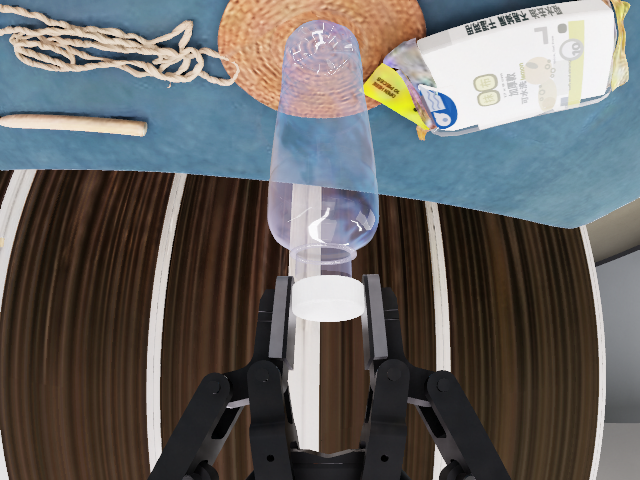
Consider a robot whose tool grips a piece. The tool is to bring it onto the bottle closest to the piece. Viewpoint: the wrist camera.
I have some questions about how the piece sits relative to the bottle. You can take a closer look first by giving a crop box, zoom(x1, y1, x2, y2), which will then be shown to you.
zoom(240, 230, 380, 370)
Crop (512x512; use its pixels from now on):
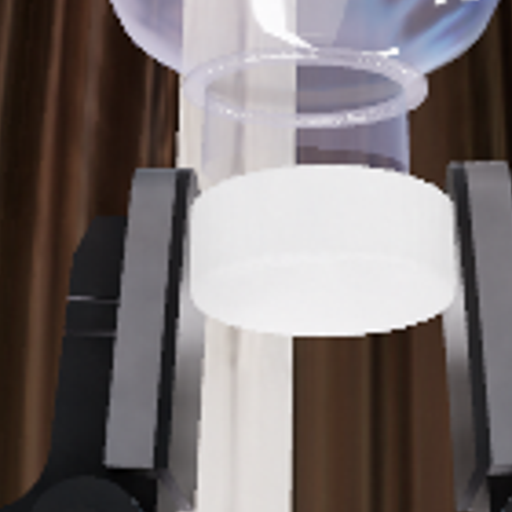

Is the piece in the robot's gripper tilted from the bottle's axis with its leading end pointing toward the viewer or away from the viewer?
away
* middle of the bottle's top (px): (305, 96)
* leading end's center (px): (322, 216)
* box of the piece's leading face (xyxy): [189, 163, 454, 259]
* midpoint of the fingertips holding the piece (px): (322, 247)
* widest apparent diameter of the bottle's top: 246 px
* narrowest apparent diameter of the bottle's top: 72 px
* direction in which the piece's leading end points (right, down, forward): [0.00, -0.86, 0.51]
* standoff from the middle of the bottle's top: 15.7 mm
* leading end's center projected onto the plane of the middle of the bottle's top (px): (321, 91)
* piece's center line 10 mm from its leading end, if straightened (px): (322, 299)
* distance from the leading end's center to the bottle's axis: 3.1 mm
